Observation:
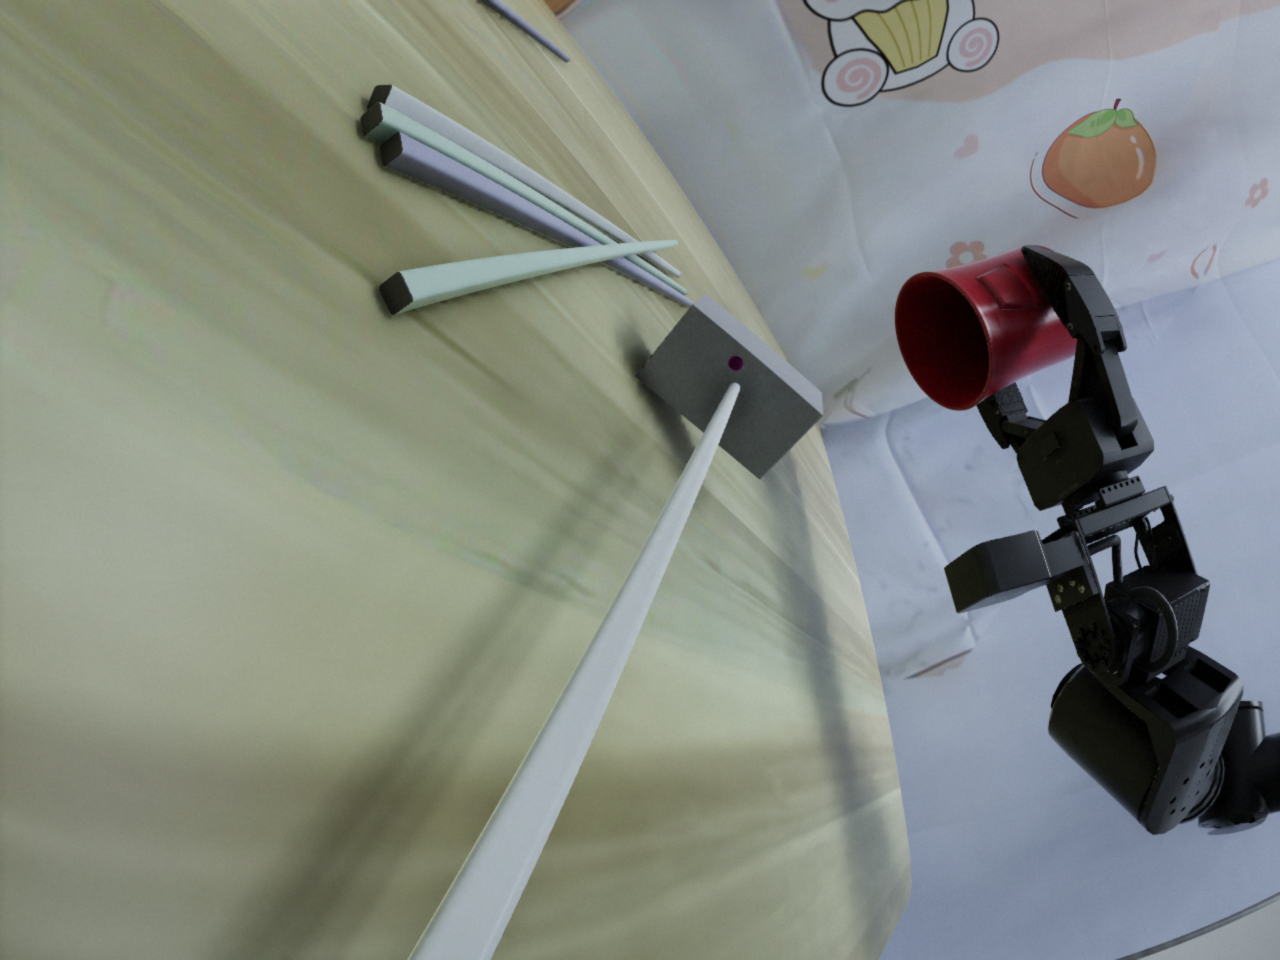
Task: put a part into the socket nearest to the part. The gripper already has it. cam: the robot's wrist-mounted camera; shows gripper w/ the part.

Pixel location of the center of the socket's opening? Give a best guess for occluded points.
(735, 363)
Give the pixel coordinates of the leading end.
(735, 387)
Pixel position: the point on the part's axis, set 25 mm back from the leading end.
(725, 407)
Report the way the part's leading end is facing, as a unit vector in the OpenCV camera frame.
[0.27, -0.41, 0.87]
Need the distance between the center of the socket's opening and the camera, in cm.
23.3 cm
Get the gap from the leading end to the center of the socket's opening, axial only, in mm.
6 mm
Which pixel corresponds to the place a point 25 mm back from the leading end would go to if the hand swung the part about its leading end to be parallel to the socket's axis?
(726, 407)
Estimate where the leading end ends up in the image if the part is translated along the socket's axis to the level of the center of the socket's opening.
(736, 382)
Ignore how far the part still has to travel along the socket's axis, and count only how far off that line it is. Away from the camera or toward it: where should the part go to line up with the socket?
Toward it
